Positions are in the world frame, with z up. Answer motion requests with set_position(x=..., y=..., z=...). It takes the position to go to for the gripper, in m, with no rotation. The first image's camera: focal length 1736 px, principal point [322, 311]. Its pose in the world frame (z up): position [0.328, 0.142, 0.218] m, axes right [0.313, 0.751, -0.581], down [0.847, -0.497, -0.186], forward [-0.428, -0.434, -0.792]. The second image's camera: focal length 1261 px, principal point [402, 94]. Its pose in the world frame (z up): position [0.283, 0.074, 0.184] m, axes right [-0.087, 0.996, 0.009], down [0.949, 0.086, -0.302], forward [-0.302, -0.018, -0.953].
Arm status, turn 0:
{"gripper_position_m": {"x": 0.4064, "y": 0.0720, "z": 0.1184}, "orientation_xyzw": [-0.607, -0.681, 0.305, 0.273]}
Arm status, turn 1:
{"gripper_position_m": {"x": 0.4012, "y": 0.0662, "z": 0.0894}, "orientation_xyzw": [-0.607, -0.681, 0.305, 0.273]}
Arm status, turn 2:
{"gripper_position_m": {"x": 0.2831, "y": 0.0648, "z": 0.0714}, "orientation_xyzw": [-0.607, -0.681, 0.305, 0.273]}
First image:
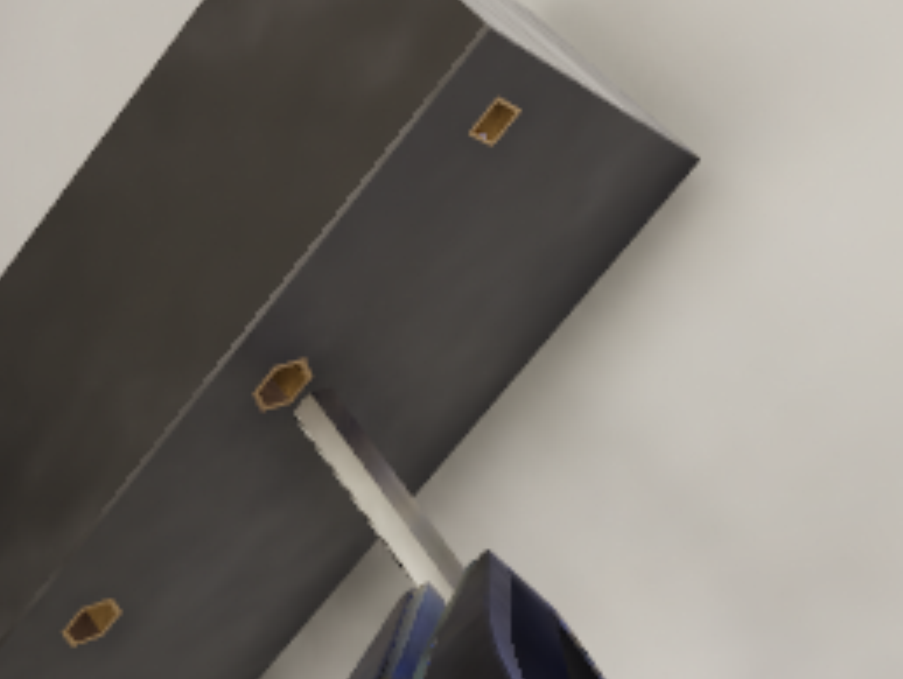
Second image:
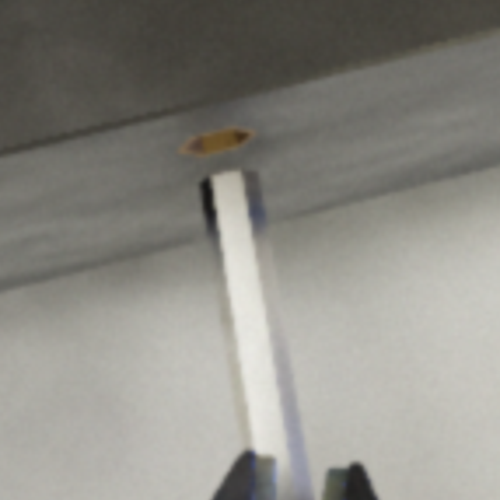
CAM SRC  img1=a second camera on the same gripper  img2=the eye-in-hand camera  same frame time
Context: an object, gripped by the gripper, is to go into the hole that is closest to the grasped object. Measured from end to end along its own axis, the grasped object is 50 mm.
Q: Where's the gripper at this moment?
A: {"x": 0.2831, "y": 0.0648, "z": 0.0714}
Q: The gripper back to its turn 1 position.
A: set_position(x=0.4012, y=0.0662, z=0.0894)
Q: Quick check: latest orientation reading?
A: [-0.607, -0.681, 0.305, 0.273]
